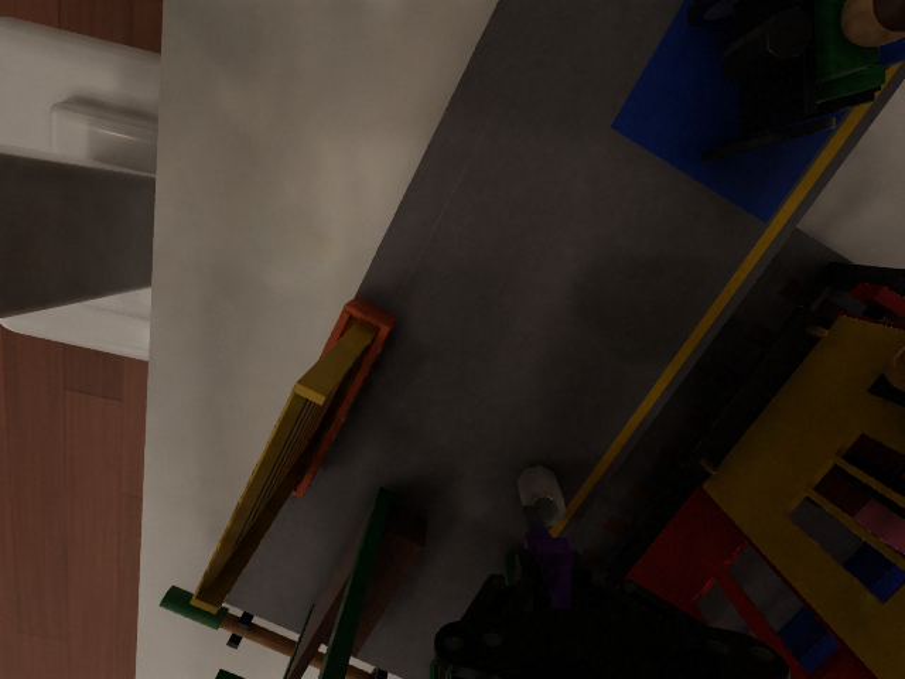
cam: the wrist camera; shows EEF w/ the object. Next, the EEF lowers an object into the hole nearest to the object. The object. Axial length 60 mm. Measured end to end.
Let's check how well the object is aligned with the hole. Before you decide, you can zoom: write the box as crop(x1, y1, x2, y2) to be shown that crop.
crop(470, 410, 620, 560)
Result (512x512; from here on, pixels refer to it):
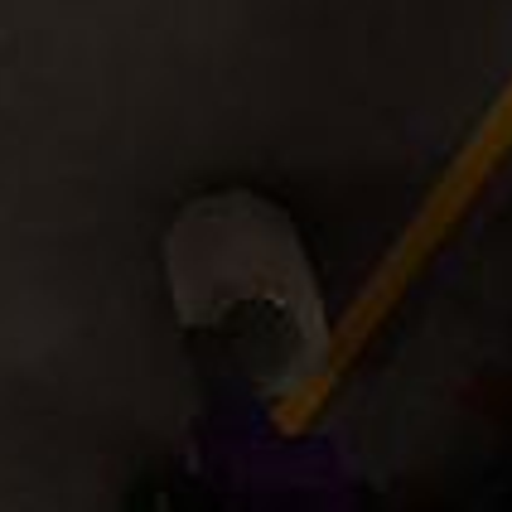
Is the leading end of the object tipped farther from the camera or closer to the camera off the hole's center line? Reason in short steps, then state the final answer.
If it were straight, the object would be seen about 38° from end-on
It's seen about 31° from end-on
Its tail end leans 38 - 31 = 7° closer to the camera, so its leading end points farther from the camera
Answer: Farther
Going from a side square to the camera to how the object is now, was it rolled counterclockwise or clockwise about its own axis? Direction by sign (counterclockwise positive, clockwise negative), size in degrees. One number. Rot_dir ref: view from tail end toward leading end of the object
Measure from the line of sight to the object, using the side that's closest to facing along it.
-18
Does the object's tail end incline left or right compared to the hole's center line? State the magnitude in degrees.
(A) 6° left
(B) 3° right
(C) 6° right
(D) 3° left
B
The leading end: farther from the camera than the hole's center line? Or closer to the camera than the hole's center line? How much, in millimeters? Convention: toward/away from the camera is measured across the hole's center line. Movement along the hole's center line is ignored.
Closer, 7.8 mm
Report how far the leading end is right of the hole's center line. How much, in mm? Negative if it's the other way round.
-8.3
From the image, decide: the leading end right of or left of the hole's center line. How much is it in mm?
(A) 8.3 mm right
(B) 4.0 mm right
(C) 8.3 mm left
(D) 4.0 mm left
C
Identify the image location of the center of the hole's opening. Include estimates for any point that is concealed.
(257, 339)
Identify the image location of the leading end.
(202, 342)
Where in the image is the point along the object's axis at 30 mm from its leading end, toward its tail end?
(241, 465)
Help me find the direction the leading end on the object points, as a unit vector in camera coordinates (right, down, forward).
[0.01, -0.14, 0.99]
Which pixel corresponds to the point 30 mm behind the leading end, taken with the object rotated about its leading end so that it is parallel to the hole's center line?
(237, 490)
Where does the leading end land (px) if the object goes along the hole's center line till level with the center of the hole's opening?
(194, 309)
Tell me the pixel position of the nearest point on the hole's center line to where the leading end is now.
(267, 373)
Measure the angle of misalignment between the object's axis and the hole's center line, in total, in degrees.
7°
